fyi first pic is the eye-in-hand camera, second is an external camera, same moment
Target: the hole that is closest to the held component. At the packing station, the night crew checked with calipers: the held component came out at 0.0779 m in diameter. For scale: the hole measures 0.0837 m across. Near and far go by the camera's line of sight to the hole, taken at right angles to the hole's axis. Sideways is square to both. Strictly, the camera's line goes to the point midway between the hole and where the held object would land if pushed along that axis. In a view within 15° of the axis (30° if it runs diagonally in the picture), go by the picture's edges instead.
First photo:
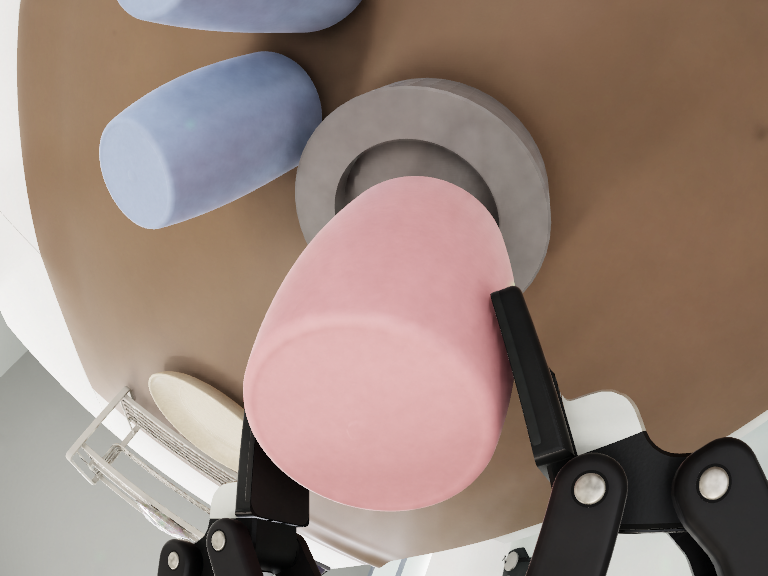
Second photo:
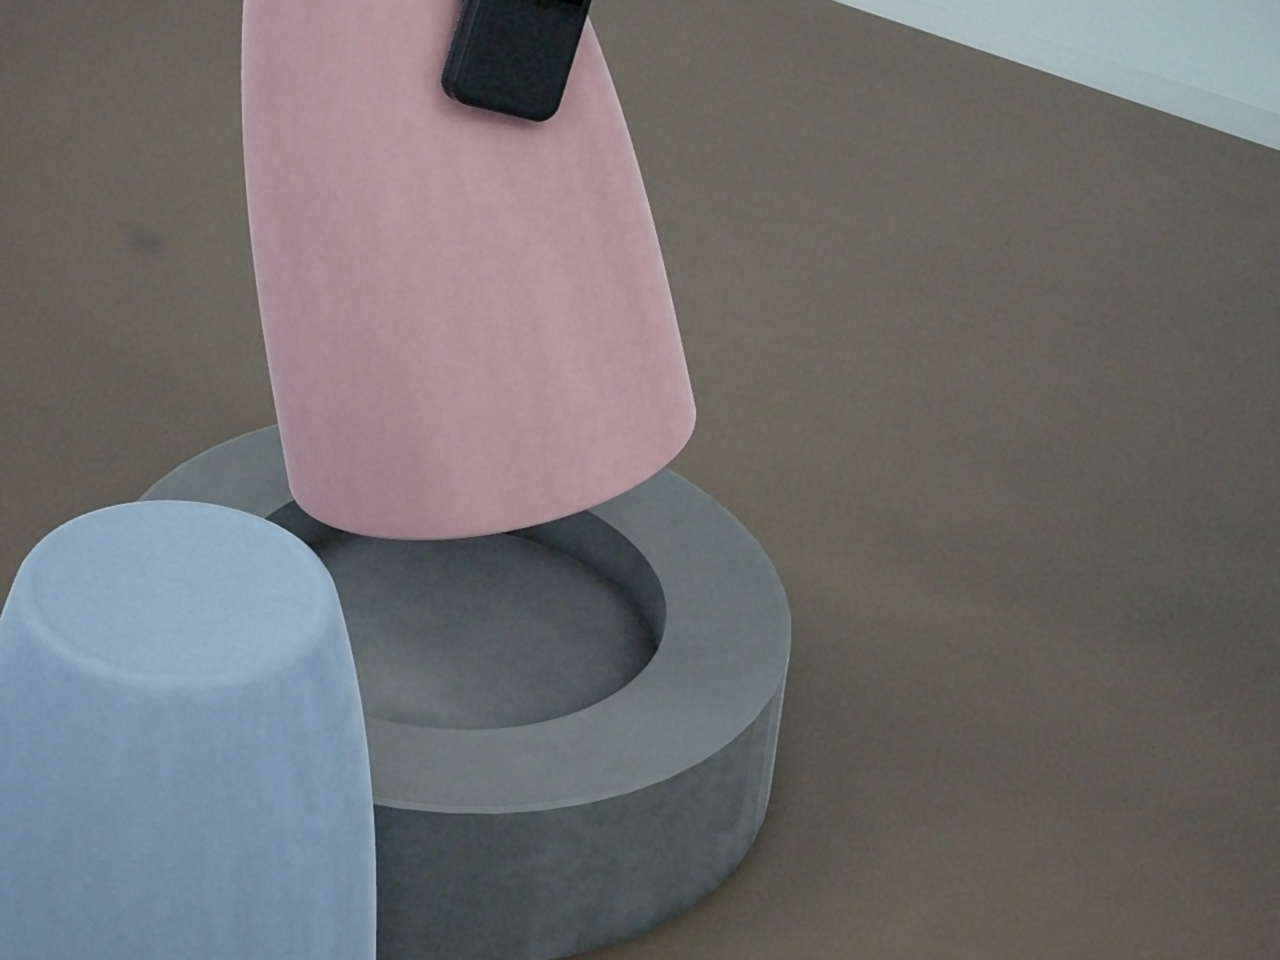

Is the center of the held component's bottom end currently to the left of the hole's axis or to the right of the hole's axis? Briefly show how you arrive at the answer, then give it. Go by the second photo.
Leading end at (492, 448), hole at (447, 596)
Gap along the axis ≈ 28.0 mm
Pushed straight in, it lands at (481, 569)
Its miss has a component of 31.3 px right
Scale that way ≈ 5.24 px/mm
Offset = 31.3 / 5.24 = 6.0 mm
Final answer: Right
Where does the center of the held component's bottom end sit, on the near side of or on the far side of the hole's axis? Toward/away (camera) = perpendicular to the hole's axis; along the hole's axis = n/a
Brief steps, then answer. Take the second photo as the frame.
The second photo: leading end at (492, 448), hole at (447, 596)
The first photo: leading end at (416, 266), hole at (412, 222)
Let g be the gap along the axis, d the offset away from the second photo's camera, and s the offset to the right in the second photo
s ≈ 6.0 mm
In the second photo it looks 28.5 mm out along the axis: 0.81 g + 0.58 d = 28.5
In the first photo it looks 11.4 mm across the axis (right is positive): 0.89 d + 0.45 s = 11.4
Solving: g = 28.2 mm, d = 9.8 mm
Final answer: Far side
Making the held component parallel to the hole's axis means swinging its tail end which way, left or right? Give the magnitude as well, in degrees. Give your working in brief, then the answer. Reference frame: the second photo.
Leading end at (492, 448)
50 mm back along its center line: (445, 204)
If it were straight, that would be at (514, 222)
The difference has a component of 70.7 px left
At about 5.45 px/mm, that's 70.7 / 5.45 = 13.0 mm
Its tail end leans asin(13.0 / 50) = 15° that way, so its leading end points right
Final answer: Right, 15°
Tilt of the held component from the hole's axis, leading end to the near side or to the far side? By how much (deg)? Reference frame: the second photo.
Near side, 9°
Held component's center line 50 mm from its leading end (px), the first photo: (400, 316)
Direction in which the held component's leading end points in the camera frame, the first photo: [0.17, -0.36, 0.92]
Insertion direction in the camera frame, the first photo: [0.33, -0.57, 0.75]
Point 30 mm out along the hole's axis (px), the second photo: (459, 465)
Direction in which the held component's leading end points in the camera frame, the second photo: [0.16, 0.90, 0.41]
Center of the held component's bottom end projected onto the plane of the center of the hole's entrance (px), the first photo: (431, 236)
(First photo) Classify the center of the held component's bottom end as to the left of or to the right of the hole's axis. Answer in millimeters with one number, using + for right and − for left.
11.3
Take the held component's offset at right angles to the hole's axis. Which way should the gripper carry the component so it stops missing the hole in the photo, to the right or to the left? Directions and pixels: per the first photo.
It should carry it to the left.
